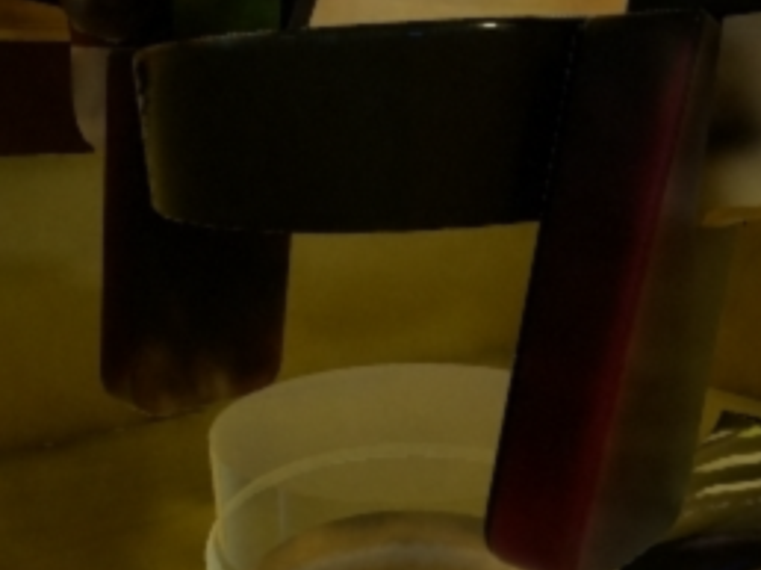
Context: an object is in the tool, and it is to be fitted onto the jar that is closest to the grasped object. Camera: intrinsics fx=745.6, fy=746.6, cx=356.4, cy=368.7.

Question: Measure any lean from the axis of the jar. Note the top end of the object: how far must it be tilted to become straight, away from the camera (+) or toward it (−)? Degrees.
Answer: 4°
